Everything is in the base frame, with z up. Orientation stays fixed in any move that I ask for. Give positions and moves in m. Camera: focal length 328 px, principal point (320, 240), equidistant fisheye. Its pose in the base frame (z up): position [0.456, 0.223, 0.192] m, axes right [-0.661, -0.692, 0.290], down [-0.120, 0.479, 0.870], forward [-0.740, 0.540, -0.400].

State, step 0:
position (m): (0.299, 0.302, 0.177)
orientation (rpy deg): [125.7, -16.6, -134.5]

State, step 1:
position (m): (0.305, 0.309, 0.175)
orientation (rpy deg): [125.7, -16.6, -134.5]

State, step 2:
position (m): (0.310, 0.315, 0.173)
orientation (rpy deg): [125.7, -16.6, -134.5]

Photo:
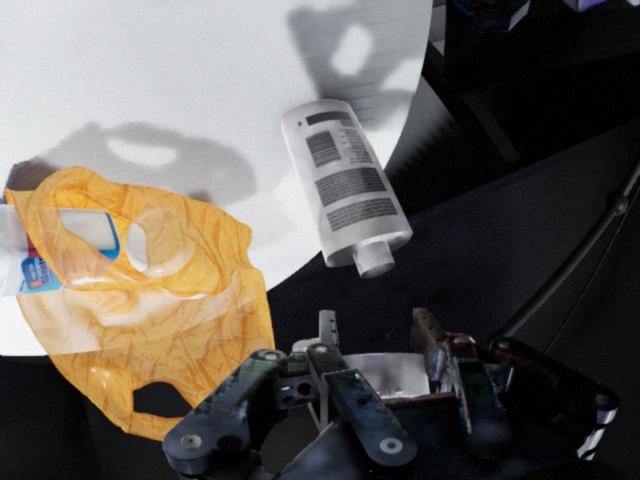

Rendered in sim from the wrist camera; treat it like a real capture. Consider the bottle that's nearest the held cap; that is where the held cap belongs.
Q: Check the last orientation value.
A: [125.7, -16.6, -134.5]
